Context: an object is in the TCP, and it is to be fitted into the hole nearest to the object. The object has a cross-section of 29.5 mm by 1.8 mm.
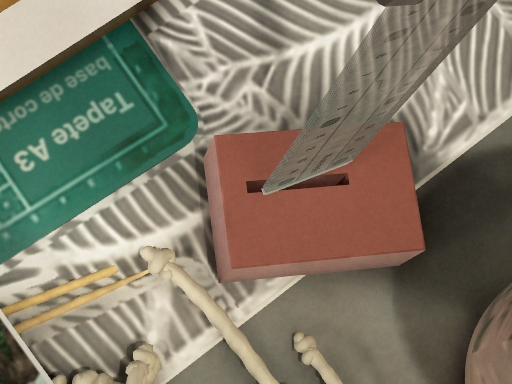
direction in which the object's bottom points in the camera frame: [-0.18, 0.27, 0.95]
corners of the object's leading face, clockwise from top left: x=260, y=190, x=346, y=158, x=349, y=163, x=263, y=196
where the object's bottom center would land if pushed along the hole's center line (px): x=303, y=179
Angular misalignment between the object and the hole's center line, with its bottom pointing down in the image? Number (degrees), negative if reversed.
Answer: +1.4
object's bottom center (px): x=305, y=176
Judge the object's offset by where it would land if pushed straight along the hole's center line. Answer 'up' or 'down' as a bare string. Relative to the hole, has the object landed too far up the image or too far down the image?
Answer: up
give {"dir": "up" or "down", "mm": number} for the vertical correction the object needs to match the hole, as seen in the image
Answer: {"dir": "down", "mm": 1.2}
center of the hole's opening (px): x=298, y=182
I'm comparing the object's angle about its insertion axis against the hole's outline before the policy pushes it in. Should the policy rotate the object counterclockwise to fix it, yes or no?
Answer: No.
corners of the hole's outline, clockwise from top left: x=245, y=181, x=347, y=172, x=349, y=184, x=247, y=193
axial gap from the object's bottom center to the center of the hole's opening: 2.7 mm
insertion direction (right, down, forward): [-0.18, 0.25, 0.95]
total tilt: 1.5°
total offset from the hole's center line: 2.0 mm
